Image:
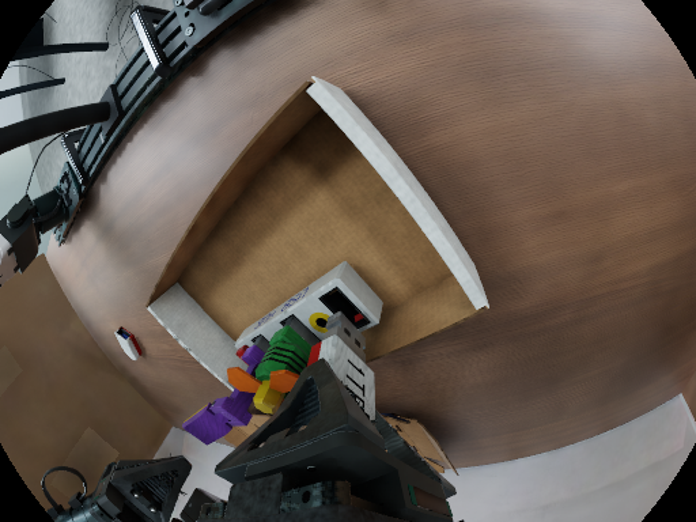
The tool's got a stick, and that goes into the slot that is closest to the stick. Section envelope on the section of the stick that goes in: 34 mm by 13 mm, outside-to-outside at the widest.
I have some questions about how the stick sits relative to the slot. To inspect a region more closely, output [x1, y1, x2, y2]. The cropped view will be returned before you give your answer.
[260, 240, 420, 400]
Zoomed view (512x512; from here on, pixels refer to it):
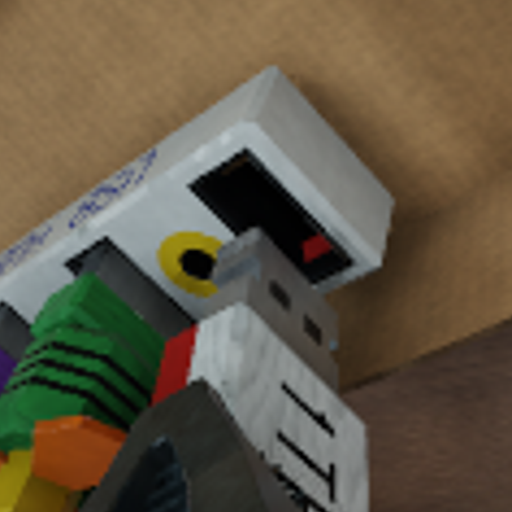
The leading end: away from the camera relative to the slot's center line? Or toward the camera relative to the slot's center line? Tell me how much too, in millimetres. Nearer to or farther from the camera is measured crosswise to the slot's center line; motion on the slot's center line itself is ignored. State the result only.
7 mm away
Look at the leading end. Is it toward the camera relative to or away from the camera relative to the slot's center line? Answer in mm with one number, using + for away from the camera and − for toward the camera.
+7
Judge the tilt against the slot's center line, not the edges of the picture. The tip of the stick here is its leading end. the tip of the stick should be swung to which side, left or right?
right
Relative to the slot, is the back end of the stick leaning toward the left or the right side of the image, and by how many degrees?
Toward the right side, 8 degrees
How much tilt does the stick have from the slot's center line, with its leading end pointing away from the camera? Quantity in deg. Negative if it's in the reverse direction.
+8
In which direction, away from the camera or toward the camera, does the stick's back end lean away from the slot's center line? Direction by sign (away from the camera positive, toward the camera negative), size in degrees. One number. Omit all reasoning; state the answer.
-8
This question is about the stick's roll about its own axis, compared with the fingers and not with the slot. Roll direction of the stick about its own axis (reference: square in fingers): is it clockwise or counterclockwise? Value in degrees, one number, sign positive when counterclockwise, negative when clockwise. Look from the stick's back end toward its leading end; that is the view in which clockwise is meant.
0
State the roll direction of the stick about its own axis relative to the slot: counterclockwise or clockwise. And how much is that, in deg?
4 deg clockwise
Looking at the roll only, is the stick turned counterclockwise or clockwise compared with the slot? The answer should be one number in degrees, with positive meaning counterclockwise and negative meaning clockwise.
-4
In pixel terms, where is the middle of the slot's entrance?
[272, 225]
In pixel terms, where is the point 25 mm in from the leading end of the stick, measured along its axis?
[272, 345]
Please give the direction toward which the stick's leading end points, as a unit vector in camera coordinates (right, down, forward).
[0.05, -0.40, 0.92]
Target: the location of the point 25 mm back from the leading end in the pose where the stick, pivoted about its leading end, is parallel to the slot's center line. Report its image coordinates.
[254, 350]
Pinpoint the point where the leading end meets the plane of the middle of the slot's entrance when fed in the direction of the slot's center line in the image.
[287, 253]
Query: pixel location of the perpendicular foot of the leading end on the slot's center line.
[262, 250]
